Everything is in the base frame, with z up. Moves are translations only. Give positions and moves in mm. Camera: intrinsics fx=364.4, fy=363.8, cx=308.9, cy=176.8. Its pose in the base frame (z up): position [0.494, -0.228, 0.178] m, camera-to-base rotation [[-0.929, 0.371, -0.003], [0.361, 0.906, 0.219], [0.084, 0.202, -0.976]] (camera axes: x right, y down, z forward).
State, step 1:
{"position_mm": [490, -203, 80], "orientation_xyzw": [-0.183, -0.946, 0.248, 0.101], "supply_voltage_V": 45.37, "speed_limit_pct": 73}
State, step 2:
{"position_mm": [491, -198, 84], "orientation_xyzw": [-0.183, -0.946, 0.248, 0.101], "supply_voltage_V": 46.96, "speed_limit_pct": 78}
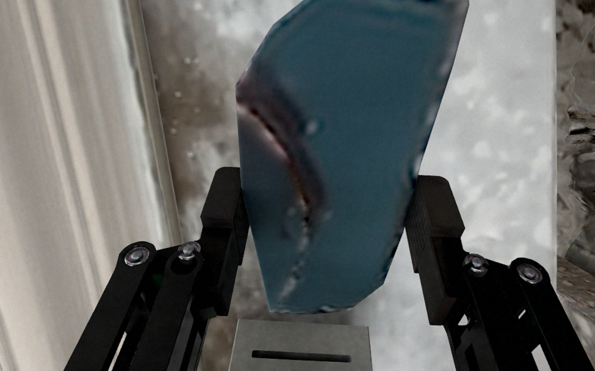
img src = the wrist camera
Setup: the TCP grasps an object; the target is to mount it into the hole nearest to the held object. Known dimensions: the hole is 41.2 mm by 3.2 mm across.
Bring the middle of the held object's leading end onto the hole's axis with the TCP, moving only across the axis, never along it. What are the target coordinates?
[497, -199, 87]
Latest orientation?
[-0.183, -0.946, 0.248, 0.101]
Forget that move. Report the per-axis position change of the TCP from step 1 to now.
[1, 5, 4]
